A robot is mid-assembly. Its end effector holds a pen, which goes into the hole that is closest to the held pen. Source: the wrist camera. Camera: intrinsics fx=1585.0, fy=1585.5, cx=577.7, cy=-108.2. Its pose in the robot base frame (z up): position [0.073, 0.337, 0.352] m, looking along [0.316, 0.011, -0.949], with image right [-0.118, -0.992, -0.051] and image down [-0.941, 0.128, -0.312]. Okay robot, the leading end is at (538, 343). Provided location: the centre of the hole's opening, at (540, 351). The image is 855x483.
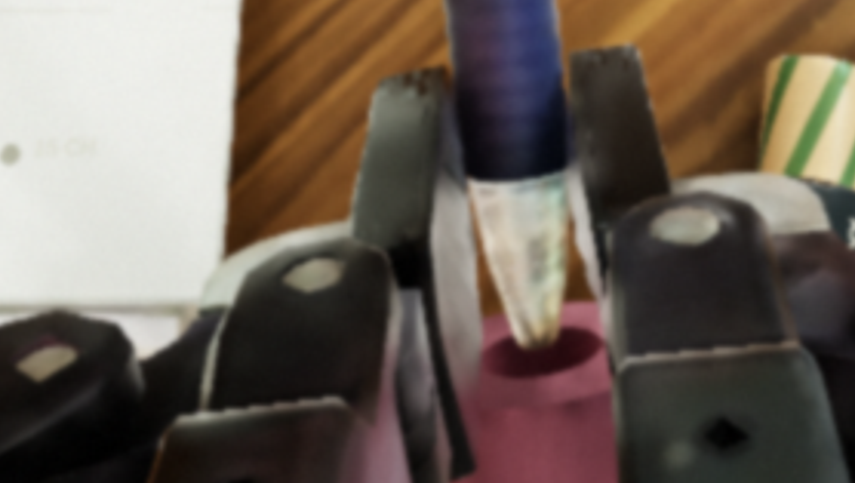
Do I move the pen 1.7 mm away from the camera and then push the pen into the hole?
No. That move goes the wrong way. Swing the pen's tail end 5° away from the camera, pivoting on its leading end. Move the pen 1.7 mm towards the camera. Then guide it straight in.
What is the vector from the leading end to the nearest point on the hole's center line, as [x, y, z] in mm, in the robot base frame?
[-0.6, -0.3, 1.5]
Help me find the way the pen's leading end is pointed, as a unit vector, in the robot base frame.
[-0.89, 0.03, -0.46]
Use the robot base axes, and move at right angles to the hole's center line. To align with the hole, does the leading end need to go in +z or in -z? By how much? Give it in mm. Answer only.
+z, 1.5 mm
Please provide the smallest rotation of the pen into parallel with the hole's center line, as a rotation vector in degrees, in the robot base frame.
[-1, 5, 1]
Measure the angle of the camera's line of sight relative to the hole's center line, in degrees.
70°
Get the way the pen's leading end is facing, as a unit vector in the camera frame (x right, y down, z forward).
[0.10, 0.98, 0.16]
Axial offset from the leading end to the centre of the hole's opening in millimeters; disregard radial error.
0.2 mm
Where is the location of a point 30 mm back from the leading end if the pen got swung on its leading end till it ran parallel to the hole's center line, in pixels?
(498, 50)
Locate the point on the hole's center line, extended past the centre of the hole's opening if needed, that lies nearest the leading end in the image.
(540, 349)
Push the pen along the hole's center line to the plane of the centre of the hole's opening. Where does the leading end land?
(538, 345)
